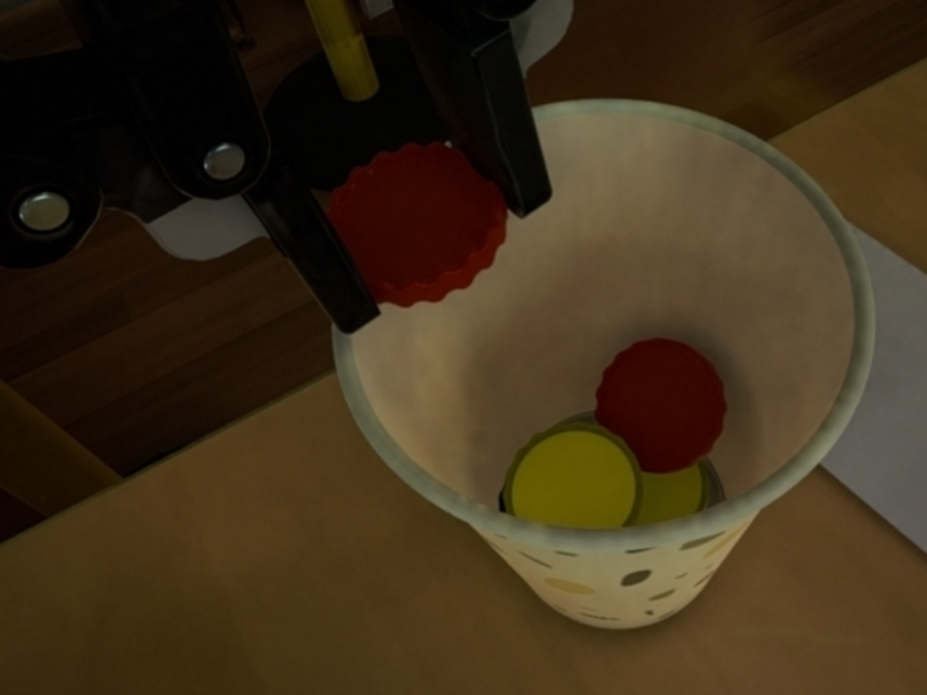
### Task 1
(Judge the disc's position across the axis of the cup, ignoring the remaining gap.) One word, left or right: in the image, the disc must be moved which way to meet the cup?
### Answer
right
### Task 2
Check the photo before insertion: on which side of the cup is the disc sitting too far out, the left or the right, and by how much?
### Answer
The left, 28 mm
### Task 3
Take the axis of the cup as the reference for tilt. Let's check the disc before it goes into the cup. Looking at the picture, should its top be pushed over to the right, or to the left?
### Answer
Right
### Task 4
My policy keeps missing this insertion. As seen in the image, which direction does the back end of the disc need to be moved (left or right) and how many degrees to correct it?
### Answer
Right, 5 degrees
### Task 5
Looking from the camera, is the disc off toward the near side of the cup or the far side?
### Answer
Far side
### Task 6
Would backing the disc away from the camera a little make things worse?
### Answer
Yes
